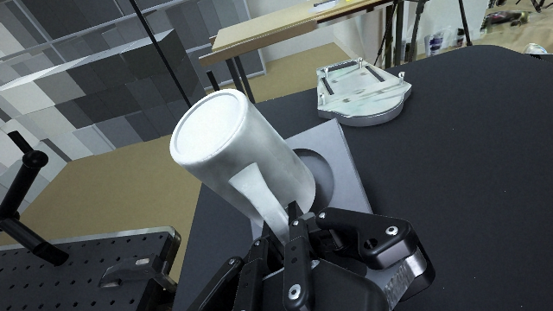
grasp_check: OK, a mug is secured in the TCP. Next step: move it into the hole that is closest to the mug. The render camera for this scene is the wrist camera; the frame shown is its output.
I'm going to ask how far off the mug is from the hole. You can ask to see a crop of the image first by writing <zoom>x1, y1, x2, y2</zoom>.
<zoom>140, 30, 390, 280</zoom>
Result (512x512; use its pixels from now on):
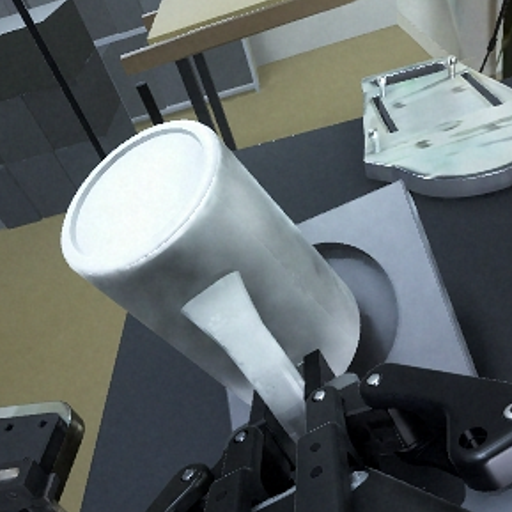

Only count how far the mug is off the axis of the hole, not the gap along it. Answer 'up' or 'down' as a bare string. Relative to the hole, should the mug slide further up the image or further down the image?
up

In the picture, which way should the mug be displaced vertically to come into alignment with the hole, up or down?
Up

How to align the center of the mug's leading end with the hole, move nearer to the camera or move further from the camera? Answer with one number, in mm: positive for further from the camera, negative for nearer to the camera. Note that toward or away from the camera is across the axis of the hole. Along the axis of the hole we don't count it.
-8.8

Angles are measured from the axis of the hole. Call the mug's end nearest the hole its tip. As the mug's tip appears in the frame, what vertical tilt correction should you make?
Tip tilted up

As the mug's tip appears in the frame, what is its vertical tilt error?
Tip tilted down

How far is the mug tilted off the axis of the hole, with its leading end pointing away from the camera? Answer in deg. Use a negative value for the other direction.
-6

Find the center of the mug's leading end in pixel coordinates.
(287, 333)

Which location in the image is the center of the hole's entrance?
(320, 316)

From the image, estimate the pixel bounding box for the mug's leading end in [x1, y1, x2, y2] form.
[221, 267, 361, 411]

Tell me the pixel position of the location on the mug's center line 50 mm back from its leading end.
(241, 290)

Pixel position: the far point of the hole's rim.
(259, 289)

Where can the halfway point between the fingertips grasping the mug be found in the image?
(300, 384)

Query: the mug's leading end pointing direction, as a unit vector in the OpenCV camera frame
[0.44, 0.52, 0.73]

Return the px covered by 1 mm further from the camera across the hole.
1.6

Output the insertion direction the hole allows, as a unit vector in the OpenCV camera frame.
[0.46, 0.31, 0.83]

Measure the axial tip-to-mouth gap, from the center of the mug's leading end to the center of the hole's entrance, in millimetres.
10.5 mm

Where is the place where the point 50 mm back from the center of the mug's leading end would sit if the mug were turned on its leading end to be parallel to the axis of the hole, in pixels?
(238, 314)

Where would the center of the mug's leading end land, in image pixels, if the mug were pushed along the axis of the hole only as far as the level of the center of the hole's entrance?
(295, 337)
